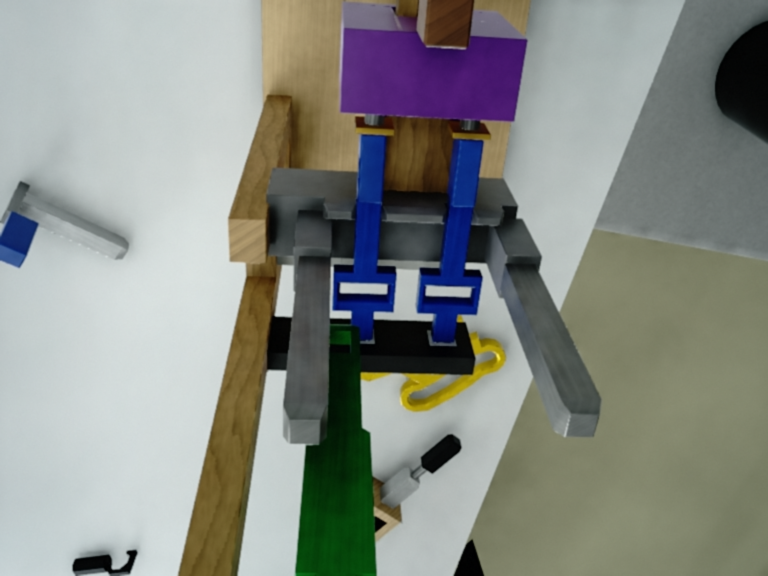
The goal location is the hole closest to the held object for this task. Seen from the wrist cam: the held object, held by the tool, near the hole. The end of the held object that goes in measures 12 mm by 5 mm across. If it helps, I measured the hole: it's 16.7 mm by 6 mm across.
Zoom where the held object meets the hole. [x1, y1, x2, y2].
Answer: [190, 240, 390, 440]
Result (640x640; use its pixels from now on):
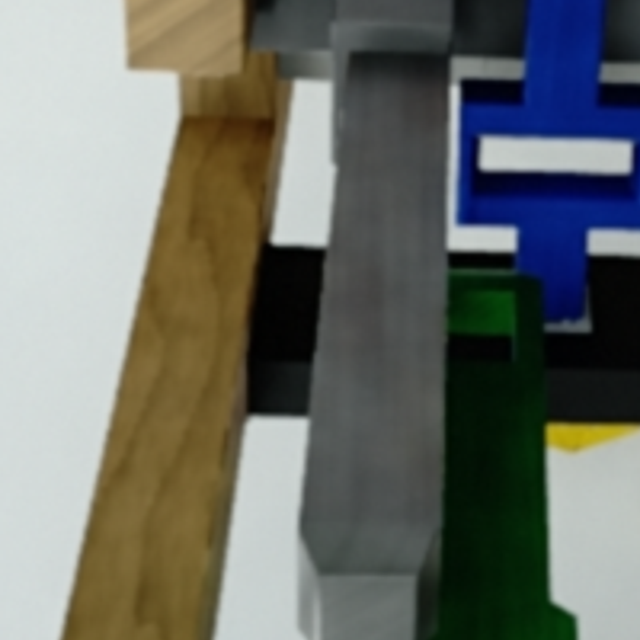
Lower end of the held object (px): x=481, y=277
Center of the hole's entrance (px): x=557, y=169
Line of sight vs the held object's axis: 29 degrees
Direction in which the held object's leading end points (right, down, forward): [-0.04, -0.44, 0.90]
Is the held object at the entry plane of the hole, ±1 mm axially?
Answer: No
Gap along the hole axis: 22.5 mm
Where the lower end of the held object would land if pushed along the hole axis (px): x=481, y=163
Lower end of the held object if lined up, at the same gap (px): x=563, y=283
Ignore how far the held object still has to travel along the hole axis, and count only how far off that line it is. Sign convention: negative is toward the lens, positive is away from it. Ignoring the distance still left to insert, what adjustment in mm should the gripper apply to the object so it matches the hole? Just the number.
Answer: 1.0
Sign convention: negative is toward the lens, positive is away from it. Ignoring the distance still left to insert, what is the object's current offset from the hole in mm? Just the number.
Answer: -1.0
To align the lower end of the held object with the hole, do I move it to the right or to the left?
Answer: Right
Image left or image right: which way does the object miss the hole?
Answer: Image left
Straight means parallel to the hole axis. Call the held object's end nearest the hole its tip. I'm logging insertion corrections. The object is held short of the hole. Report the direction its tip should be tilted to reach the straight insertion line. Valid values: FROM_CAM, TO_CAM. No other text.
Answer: TO_CAM
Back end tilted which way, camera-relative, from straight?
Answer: Toward the camera.
